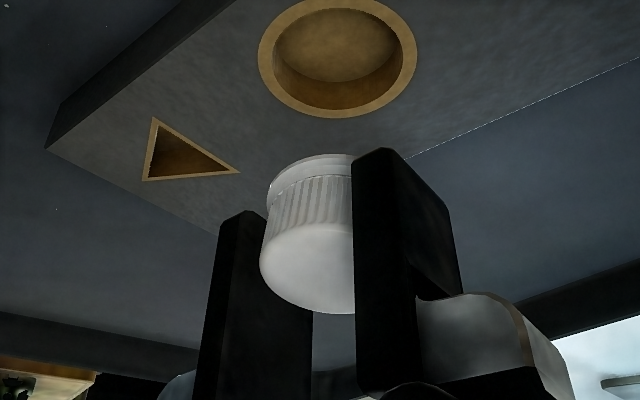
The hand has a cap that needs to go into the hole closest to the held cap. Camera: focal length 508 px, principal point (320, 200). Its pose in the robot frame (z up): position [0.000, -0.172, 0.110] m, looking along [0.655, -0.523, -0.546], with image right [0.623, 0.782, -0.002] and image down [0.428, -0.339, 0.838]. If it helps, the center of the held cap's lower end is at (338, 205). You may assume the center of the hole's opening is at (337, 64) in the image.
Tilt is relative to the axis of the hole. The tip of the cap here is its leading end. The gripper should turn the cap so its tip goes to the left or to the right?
So the tip goes to the left.

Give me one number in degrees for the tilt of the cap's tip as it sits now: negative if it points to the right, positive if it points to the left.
-5°

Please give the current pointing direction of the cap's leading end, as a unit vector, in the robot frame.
[0.19, -0.03, -0.98]

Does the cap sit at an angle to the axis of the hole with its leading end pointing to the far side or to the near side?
far side

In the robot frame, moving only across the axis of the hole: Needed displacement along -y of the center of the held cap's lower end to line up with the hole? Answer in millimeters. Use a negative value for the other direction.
-1.2

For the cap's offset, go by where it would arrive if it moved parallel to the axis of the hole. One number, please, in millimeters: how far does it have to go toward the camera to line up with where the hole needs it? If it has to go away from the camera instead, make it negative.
+1.6 mm

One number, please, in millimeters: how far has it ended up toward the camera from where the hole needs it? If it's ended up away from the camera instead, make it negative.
-1.6 mm

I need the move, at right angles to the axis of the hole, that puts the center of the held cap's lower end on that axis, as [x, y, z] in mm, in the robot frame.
[-1.1, 1.2, 0.0]

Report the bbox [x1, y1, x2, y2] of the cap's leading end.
[268, 151, 411, 249]

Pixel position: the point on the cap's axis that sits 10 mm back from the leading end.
(335, 247)

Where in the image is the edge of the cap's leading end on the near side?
(338, 151)

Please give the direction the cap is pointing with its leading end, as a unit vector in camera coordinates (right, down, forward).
[0.09, -0.73, 0.68]

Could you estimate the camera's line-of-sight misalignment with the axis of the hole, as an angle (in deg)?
42°

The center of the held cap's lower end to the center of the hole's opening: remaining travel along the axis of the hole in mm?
37.1 mm

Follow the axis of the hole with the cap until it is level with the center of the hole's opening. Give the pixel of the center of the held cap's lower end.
(335, 69)
